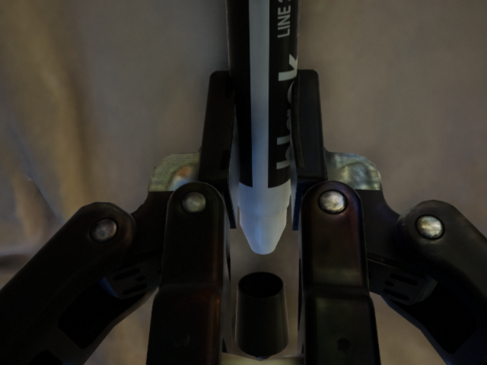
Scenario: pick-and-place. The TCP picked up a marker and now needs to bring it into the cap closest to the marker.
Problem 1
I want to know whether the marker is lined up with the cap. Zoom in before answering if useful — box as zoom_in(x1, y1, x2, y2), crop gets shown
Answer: zoom_in(160, 70, 430, 340)
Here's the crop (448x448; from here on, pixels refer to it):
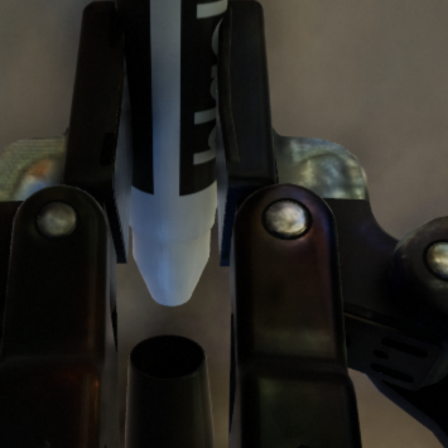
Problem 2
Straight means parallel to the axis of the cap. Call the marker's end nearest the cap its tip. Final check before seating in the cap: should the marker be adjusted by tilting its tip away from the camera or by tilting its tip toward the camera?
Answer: It should be adjusted by tilting its tip 10° toward the camera.
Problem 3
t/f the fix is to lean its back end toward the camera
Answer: false
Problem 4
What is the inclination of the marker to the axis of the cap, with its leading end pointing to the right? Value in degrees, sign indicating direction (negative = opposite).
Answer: -1
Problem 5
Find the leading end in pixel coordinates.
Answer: [171, 292]
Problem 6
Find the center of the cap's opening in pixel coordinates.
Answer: [167, 356]
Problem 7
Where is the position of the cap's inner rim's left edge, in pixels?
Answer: [131, 356]
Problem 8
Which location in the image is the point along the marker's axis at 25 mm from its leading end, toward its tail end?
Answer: [171, 185]
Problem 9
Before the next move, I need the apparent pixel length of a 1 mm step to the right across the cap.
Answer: 4.9
